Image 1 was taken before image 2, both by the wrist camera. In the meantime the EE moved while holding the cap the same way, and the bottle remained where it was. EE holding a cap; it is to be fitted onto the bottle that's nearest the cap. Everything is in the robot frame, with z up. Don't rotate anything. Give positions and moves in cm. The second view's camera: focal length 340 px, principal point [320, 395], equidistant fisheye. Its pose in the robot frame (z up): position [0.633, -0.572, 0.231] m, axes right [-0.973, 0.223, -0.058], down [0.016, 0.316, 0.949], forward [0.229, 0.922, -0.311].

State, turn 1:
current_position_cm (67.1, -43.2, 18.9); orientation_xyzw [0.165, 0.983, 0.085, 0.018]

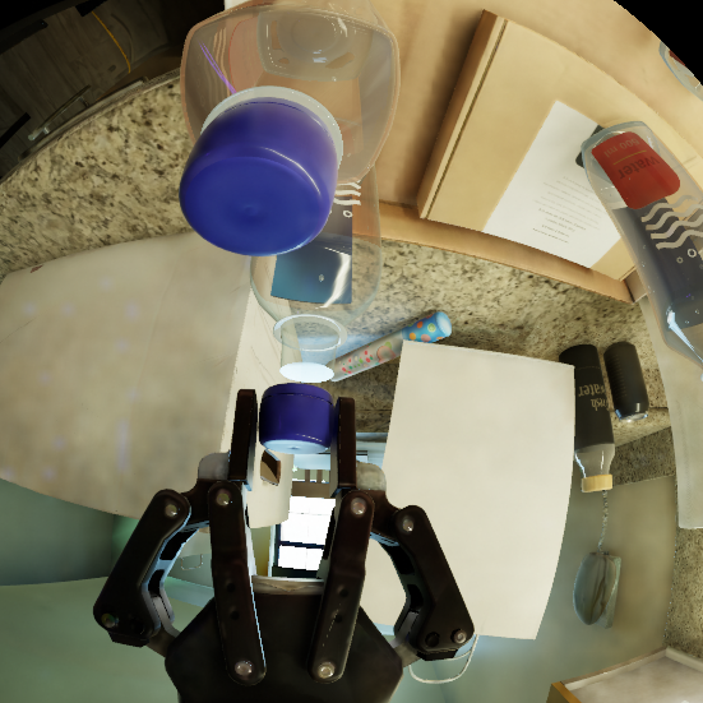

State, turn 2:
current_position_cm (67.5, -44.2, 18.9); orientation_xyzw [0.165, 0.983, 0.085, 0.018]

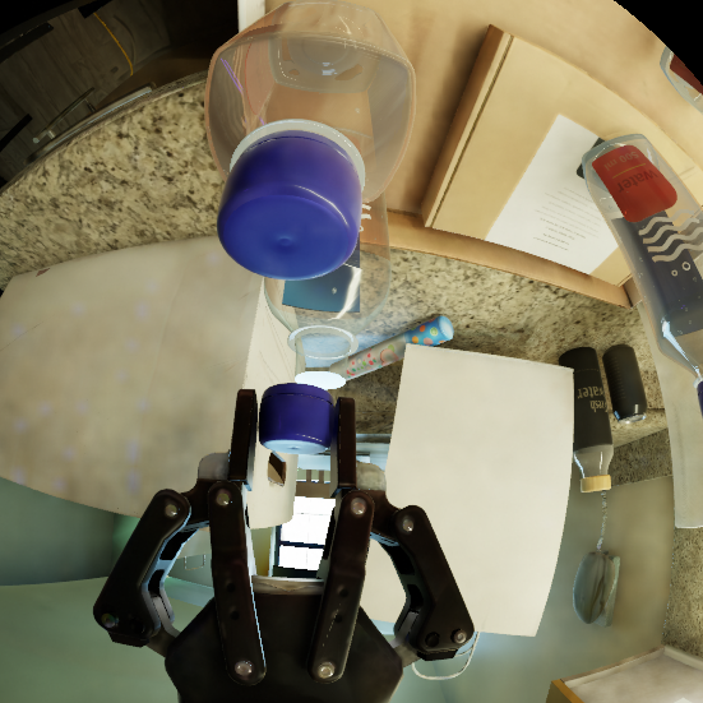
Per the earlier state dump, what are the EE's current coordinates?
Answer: (67.5, -44.2, 18.9)

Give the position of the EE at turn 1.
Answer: (67.1, -43.2, 18.9)

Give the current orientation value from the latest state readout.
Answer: [0.165, 0.983, 0.085, 0.018]

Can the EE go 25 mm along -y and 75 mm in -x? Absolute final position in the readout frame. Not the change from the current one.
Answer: (60.0, -46.7, 18.9)
